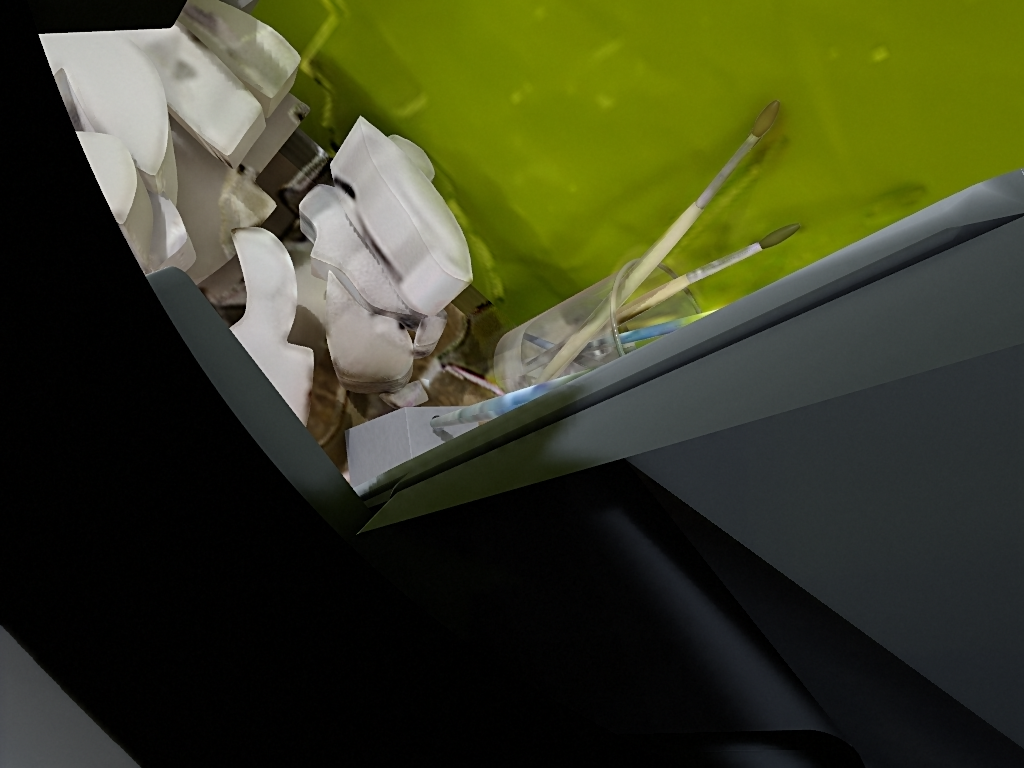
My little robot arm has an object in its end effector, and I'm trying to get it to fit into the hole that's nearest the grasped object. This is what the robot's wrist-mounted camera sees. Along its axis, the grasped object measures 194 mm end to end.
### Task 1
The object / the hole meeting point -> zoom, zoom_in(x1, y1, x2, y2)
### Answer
zoom_in(410, 370, 520, 480)
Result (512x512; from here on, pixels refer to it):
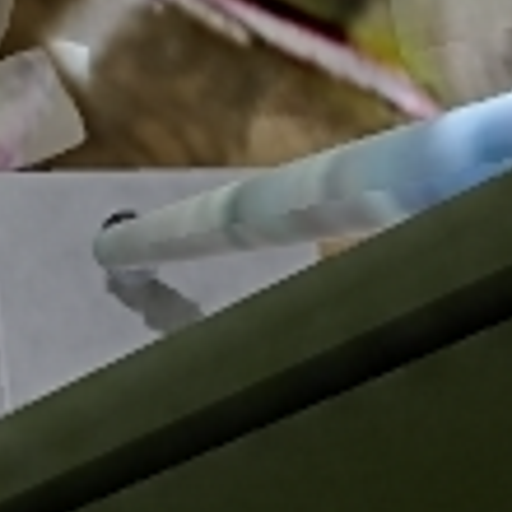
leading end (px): (114, 249)
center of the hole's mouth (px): (130, 248)
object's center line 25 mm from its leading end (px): (232, 221)
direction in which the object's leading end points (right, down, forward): [-0.44, 0.13, 0.89]
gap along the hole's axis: 3.4 mm
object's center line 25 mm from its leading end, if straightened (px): (312, 182)
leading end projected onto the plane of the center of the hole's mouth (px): (89, 258)
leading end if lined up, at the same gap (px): (155, 240)
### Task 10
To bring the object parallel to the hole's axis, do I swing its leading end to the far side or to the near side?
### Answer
near side
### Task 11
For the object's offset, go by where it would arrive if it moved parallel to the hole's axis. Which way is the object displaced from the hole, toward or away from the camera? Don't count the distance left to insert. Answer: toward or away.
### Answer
toward
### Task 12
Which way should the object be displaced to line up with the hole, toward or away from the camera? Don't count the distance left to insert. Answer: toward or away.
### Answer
away
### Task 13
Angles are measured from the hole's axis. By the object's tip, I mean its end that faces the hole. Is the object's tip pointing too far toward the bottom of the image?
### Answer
No
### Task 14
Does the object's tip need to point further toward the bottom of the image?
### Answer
Yes
